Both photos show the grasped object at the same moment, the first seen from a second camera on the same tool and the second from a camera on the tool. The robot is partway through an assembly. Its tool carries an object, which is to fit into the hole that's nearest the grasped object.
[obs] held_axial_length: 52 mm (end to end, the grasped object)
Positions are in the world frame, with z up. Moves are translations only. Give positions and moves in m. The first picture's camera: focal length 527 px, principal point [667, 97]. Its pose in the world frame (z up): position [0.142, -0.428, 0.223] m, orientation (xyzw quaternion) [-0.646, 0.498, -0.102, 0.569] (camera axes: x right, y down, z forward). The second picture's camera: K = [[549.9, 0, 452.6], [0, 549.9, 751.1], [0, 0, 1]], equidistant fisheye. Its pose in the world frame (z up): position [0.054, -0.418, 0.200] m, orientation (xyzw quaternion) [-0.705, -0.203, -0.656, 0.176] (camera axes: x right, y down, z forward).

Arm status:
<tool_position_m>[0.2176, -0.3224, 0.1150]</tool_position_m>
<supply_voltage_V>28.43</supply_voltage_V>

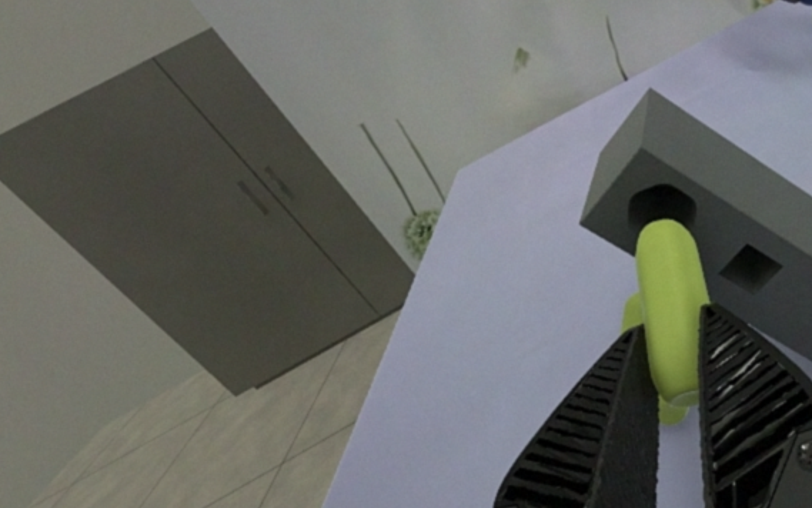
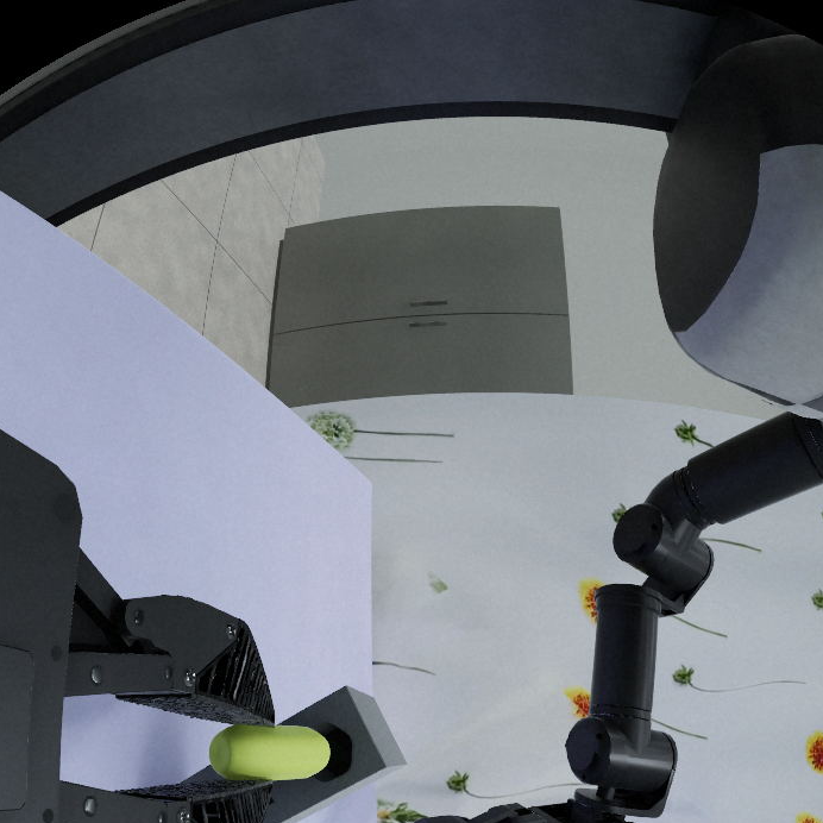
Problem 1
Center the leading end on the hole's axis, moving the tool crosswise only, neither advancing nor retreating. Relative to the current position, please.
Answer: [-0.0001, 0.0001, 0.0001]
